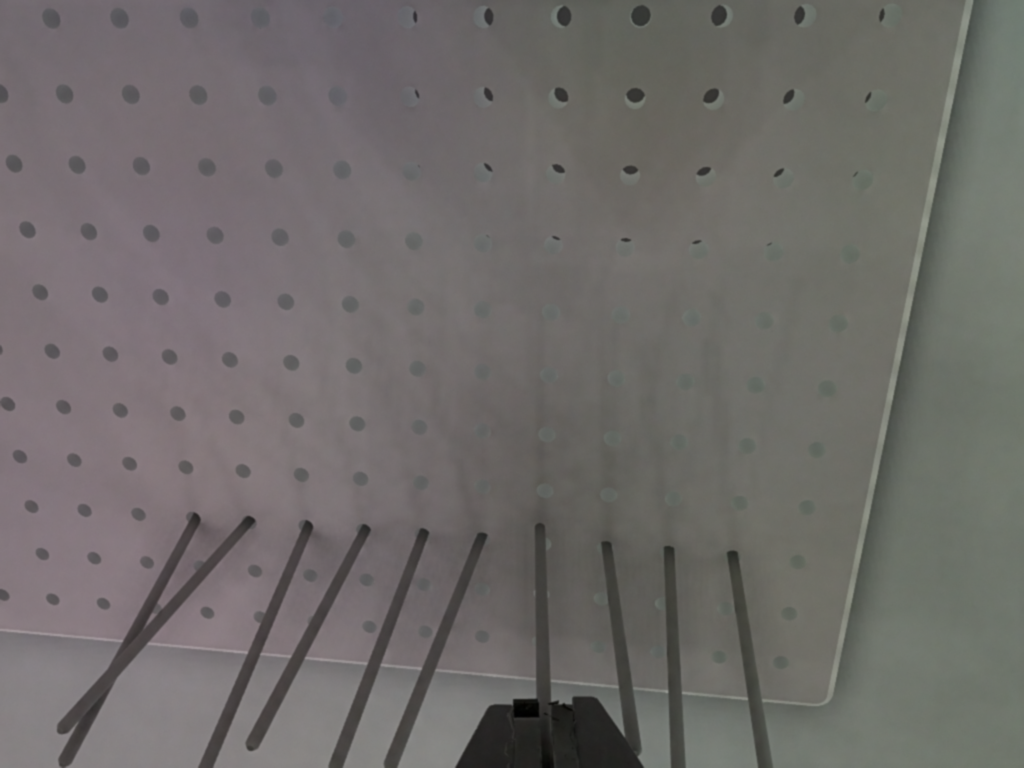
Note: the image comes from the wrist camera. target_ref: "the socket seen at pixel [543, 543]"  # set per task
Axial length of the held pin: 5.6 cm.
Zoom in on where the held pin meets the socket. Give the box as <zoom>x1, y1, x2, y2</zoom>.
<zoom>460, 470, 640, 650</zoom>
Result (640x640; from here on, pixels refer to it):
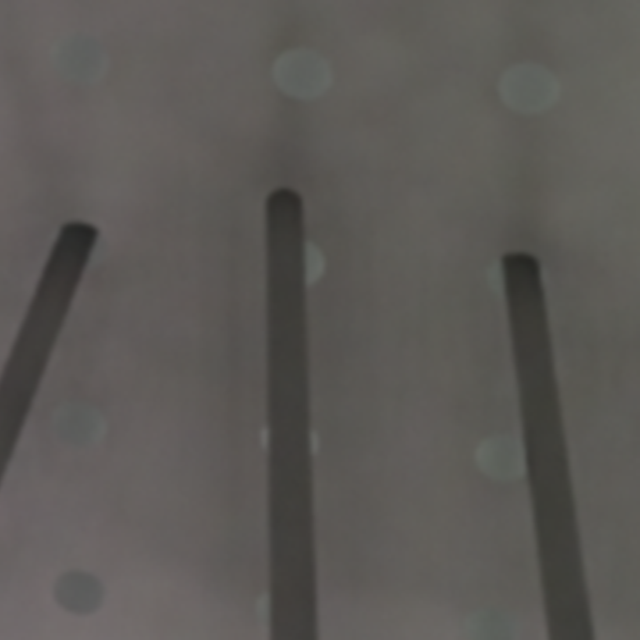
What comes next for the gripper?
Swing the held pin's rear end 6° to the left and 6° away from the viewer, pivoting on its leading end. Shift the held pin 1.1 mm to the right and 3.7 mm away from the viewer. Then guide it straight in.
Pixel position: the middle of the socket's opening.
[295, 261]
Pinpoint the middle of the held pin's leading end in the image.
[283, 199]
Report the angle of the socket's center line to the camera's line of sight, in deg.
34
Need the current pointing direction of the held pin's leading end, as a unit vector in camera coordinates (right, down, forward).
[0.02, -0.32, 0.95]
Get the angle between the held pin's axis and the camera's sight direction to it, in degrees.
28
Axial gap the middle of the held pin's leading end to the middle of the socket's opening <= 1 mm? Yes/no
Yes
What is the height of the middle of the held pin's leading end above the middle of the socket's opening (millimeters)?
0.8
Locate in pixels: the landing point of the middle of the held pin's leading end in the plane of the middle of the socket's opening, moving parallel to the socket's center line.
[285, 189]
